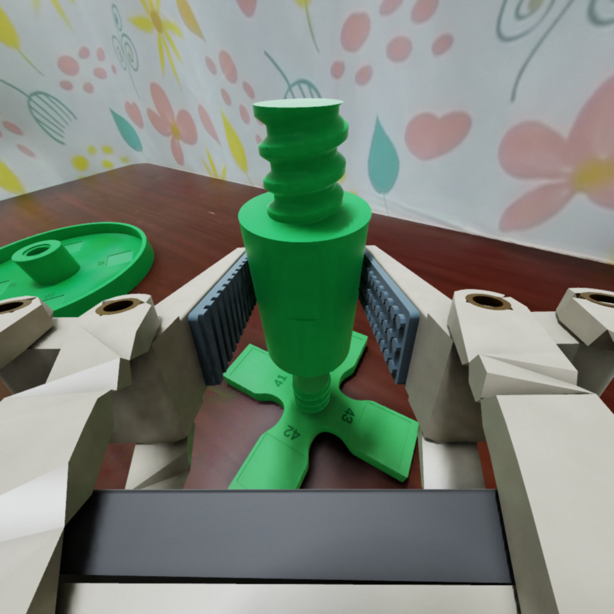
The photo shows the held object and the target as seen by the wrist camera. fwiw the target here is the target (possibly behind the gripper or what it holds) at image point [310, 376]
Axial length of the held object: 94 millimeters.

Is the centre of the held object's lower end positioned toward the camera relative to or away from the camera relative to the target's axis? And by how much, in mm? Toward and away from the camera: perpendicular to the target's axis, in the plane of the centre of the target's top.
away, 1.9 mm

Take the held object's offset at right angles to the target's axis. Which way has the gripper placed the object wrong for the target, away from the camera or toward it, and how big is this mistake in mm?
Away from the camera, 1.9 mm.
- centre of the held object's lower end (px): (308,340)
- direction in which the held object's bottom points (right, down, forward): [0.02, 0.72, 0.69]
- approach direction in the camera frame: [0.04, 0.71, 0.70]
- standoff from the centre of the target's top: 32.2 mm
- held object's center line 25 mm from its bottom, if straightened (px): (306,304)
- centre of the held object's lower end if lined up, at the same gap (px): (308,343)
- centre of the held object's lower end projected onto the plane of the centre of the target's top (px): (310,373)
